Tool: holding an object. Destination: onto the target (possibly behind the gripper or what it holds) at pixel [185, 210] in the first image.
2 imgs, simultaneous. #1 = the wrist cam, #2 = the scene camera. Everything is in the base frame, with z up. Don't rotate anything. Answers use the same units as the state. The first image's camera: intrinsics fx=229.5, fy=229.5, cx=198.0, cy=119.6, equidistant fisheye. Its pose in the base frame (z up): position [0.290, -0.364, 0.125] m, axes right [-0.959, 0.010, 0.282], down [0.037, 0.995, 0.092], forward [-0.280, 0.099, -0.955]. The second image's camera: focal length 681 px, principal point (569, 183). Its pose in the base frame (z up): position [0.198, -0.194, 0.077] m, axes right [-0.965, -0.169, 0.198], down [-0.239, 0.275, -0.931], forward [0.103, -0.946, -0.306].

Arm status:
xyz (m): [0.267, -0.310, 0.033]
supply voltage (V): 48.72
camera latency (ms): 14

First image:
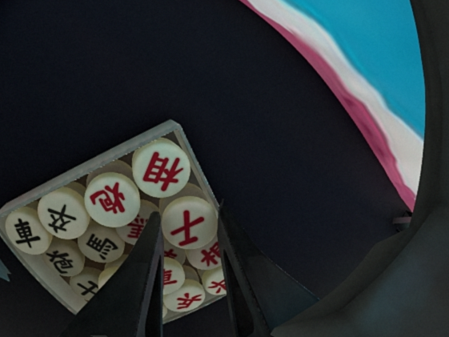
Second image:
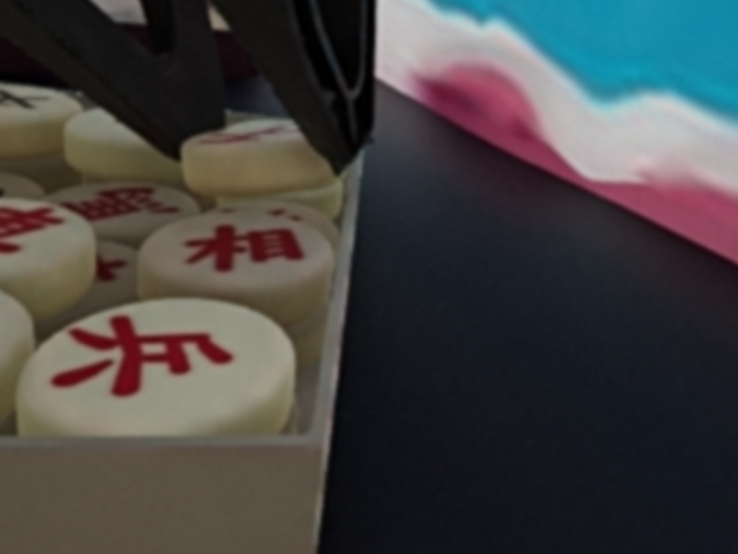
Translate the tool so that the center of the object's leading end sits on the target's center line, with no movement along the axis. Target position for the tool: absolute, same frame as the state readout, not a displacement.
[0.267, -0.311, 0.033]
